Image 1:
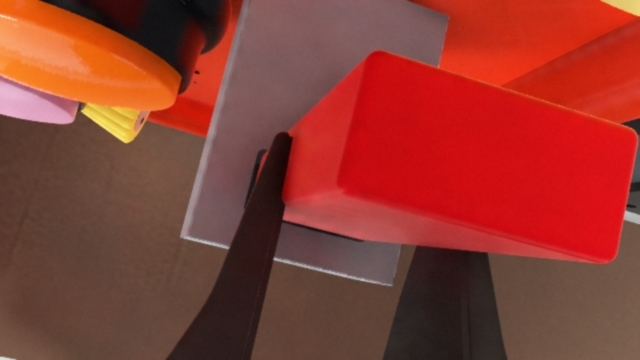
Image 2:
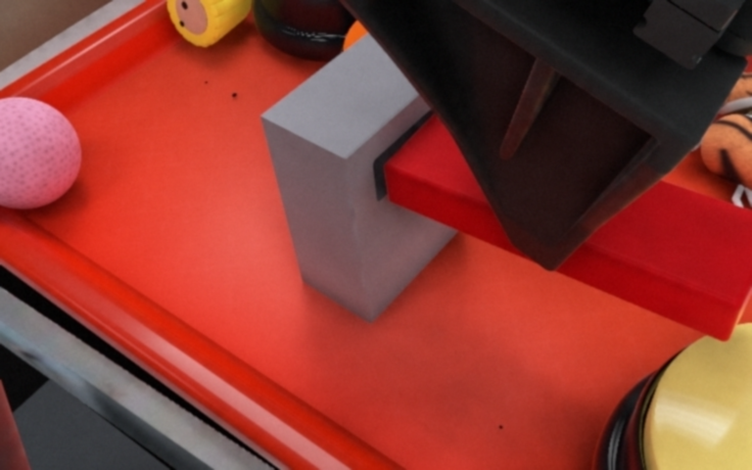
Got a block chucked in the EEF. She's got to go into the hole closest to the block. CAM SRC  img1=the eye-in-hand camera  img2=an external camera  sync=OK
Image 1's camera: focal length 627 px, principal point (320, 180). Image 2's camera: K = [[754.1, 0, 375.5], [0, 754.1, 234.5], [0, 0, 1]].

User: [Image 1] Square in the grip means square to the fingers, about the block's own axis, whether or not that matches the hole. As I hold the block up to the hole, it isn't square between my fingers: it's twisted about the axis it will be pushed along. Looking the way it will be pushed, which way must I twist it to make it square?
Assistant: Counterclockwise
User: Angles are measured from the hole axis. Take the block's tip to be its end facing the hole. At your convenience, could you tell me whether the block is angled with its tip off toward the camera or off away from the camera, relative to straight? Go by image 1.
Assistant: Away
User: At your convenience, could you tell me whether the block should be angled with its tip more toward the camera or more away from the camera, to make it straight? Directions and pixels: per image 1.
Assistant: Toward
